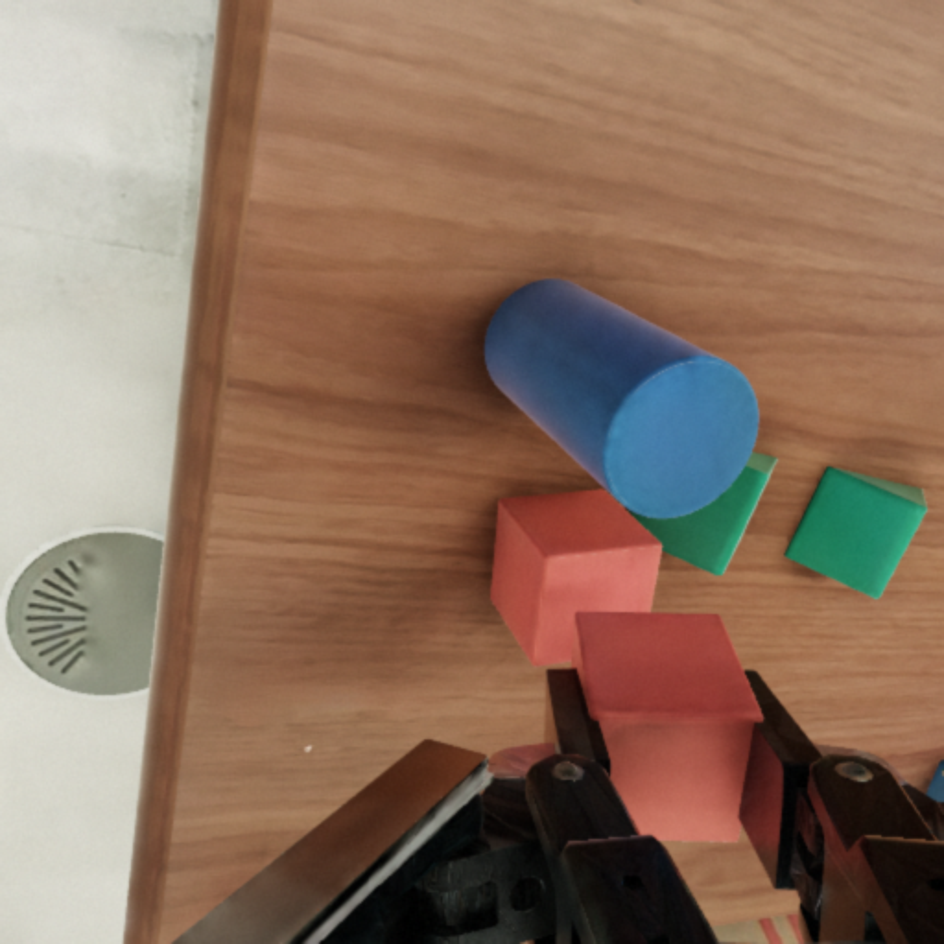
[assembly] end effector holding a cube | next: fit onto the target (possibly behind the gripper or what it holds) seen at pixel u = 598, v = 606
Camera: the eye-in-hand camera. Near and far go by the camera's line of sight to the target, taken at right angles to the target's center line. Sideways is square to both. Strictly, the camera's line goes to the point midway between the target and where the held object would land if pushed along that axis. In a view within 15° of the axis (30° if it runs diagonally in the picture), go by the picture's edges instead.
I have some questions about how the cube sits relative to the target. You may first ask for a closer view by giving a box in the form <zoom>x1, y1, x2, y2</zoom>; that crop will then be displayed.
<zoom>460, 480, 910, 930</zoom>
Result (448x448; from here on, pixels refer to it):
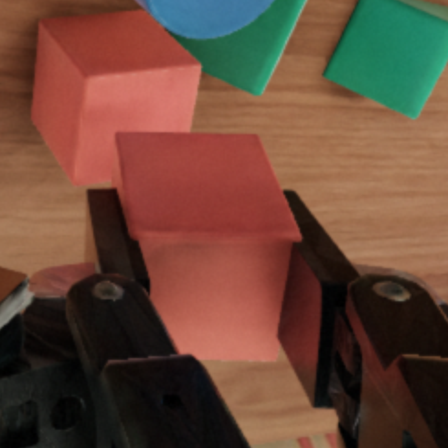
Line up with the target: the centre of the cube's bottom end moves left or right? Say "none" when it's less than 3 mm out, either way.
none
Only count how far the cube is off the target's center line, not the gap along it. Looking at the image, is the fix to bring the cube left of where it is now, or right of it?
The fix is to bring it right.
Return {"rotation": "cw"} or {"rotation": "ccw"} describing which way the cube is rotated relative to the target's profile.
{"rotation": "ccw"}
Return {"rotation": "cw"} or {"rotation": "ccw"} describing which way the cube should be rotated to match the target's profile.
{"rotation": "cw"}
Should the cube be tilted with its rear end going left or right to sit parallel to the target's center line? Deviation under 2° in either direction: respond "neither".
Right
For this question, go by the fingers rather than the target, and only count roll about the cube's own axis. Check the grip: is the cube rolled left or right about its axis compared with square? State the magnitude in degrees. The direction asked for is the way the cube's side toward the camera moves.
Right, 1°
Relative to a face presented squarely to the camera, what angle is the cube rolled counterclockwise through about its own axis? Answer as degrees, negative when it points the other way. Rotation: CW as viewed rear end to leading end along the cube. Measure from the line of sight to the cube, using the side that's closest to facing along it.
-16
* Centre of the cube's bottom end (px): [179, 190]
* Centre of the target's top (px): [138, 127]
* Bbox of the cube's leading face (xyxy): [105, 129, 259, 247]
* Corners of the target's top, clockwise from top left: [85, 77], [204, 63], [185, 171], [72, 189]
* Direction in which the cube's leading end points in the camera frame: [0.02, -0.43, 0.90]
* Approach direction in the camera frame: [-0.32, -0.41, 0.86]
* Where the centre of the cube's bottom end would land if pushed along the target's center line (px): [130, 129]
